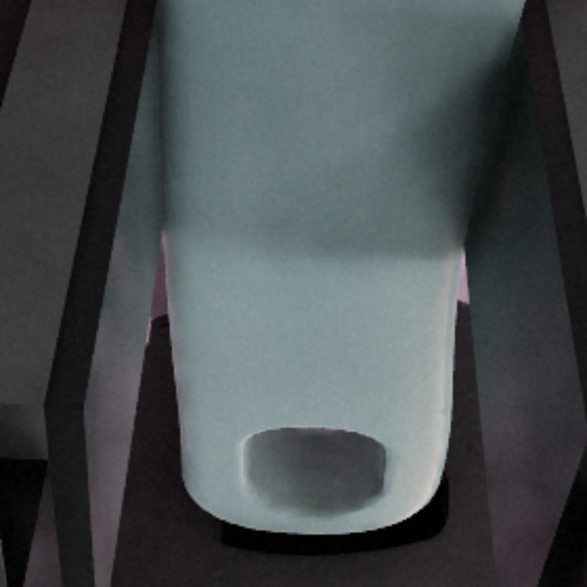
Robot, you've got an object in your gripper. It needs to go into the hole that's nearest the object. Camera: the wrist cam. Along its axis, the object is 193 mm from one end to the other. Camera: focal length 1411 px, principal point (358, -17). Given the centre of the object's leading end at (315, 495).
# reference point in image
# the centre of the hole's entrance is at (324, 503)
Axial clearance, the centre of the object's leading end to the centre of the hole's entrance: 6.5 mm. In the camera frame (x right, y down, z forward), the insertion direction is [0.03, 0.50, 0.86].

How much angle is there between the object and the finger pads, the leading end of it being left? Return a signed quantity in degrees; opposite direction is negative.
-4
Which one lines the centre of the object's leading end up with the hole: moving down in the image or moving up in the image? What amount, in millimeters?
0 mm
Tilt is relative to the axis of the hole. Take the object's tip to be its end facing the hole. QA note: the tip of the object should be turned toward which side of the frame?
Right
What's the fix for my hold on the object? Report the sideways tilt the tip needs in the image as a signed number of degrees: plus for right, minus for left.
3°
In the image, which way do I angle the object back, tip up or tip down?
Tip up
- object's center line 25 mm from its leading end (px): (315, 368)
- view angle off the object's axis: 22°
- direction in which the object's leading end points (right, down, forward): [-0.02, 0.67, 0.74]
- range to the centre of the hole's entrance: 14.4 cm
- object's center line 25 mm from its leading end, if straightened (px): (297, 432)
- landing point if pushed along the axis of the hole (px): (319, 508)
